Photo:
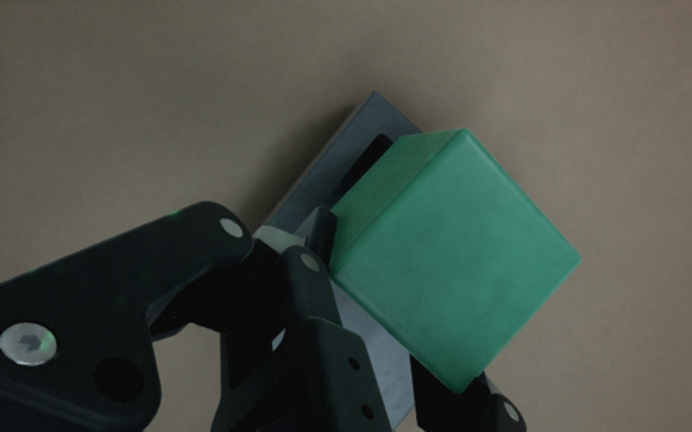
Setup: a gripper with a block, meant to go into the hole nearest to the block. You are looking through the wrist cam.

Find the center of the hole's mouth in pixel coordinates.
[389, 229]

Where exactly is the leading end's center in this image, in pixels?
[400, 236]

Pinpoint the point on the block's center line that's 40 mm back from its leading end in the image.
[448, 259]

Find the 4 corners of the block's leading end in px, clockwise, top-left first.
[401, 133], [493, 232], [400, 333], [300, 240]

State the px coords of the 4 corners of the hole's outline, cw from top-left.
[380, 131], [482, 218], [397, 322], [292, 240]

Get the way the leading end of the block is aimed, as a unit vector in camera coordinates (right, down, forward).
[-0.21, -0.11, 0.97]

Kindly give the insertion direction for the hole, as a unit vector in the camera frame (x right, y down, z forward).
[-0.12, -0.12, 0.99]

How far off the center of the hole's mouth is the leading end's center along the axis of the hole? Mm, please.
Hard to tell when looking along the axis: probably 4 to 23 mm. A side view would settle it.

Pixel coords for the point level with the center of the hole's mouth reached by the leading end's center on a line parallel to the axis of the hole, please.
[394, 231]

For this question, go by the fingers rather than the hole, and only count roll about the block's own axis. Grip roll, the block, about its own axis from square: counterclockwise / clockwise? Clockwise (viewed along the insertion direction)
clockwise

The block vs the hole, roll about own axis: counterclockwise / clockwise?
clockwise

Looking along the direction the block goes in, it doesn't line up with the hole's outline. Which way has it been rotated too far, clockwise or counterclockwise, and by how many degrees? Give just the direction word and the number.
clockwise 5

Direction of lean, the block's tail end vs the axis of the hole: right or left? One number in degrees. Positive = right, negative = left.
5

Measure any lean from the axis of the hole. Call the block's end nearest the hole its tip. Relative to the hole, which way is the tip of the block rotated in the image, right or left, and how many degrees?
Left, 5 degrees

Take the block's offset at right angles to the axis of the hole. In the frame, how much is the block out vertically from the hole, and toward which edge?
0.9 mm, toward the bottom edge

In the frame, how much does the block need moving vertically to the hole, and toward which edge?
0.9 mm, toward the top edge
